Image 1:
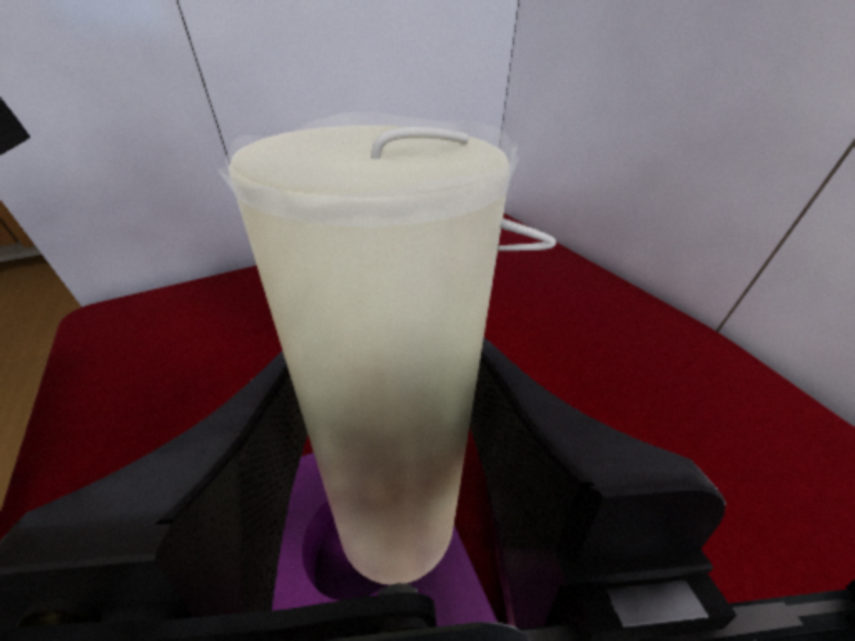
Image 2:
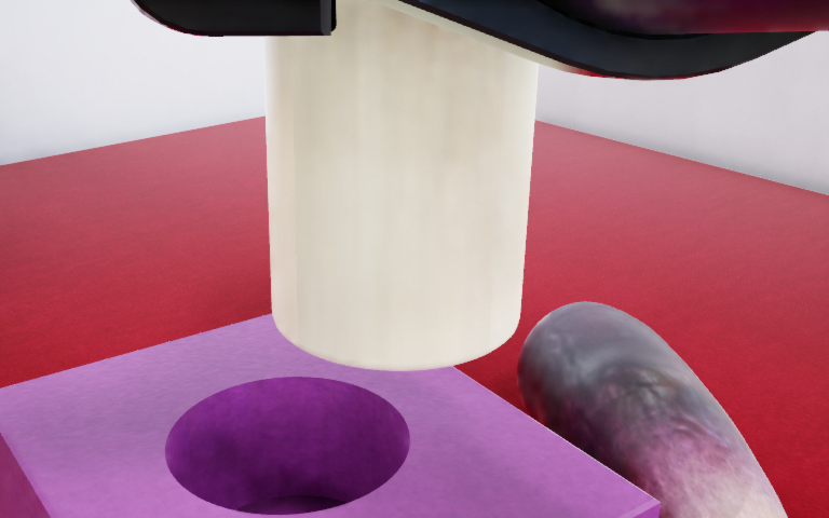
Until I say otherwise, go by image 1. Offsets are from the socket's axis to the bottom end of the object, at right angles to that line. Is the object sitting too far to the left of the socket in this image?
No
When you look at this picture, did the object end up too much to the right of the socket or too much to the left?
right
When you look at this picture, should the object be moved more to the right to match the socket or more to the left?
left
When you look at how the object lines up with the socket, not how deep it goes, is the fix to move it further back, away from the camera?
Yes
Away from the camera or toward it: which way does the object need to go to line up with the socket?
away
